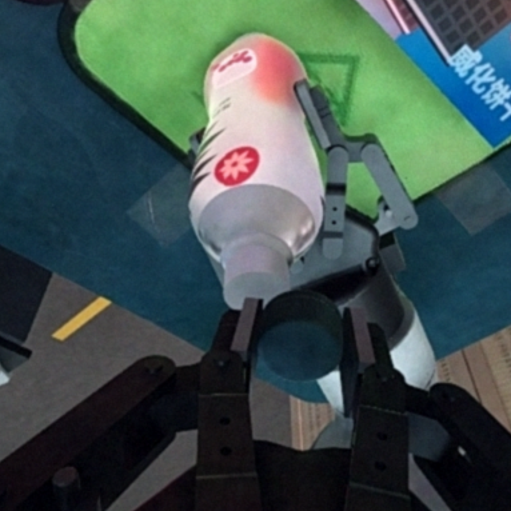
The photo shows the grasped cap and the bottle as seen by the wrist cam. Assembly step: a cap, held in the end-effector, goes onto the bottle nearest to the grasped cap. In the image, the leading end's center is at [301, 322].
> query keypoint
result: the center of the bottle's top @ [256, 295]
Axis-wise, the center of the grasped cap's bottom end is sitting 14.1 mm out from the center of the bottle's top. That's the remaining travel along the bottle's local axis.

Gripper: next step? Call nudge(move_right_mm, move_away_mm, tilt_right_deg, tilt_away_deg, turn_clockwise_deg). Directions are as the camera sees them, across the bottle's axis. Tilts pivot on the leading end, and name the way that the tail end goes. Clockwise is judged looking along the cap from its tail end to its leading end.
nudge(-17.2, -1.0, 5, 14, 0)
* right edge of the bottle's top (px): [290, 293]
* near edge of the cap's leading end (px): [302, 288]
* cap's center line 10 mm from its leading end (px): [300, 339]
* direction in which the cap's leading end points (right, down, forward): [0.04, -0.54, 0.84]
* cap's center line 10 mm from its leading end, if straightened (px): [303, 343]
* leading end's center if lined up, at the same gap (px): [256, 322]
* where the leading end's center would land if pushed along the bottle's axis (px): [299, 294]
